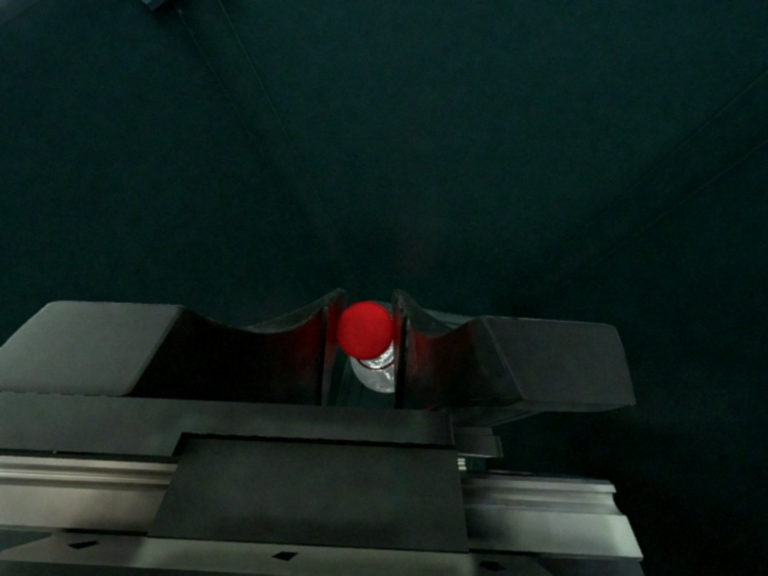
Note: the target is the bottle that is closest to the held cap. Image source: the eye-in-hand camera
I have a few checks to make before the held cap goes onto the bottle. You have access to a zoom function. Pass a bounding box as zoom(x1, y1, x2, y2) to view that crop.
zoom(320, 290, 420, 390)
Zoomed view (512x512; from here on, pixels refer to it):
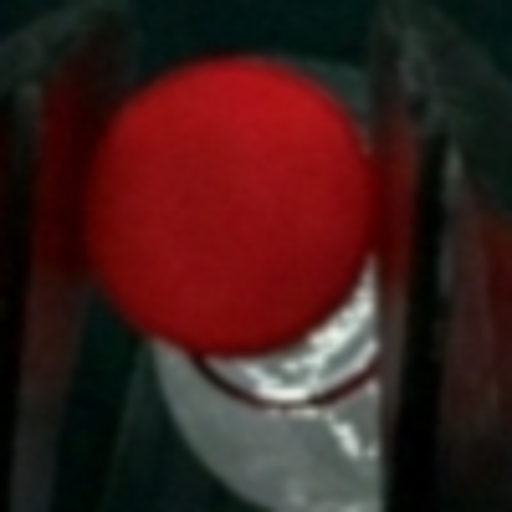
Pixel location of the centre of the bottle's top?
[273, 264]
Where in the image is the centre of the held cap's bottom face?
[239, 217]
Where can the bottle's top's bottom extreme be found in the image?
[271, 378]
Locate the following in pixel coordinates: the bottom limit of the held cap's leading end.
[236, 362]
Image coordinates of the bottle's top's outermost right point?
[380, 263]
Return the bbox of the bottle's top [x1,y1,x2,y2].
[169, 160, 379, 376]
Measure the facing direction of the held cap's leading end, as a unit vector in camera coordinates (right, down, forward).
[0.01, 0.31, 0.95]
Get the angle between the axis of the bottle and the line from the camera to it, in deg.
12°
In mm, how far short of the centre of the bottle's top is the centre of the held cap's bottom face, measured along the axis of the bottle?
Hard to tell from nearly end-on: probably 0 to 9 mm. A side view would settle it.
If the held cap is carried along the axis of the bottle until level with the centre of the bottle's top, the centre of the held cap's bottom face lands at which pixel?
[244, 222]
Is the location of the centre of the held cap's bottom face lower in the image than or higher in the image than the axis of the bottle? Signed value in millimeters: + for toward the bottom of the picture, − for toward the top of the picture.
-4.9
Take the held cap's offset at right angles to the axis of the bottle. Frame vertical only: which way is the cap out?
Toward the top
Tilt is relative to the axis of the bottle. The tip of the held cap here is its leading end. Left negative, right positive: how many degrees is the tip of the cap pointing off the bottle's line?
-6°
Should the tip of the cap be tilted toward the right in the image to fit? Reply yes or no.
yes
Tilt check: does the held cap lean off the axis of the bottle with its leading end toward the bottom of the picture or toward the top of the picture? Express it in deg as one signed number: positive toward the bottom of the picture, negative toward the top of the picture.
-4
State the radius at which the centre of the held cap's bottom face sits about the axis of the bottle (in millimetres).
6.0 mm
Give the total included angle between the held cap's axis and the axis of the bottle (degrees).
7°
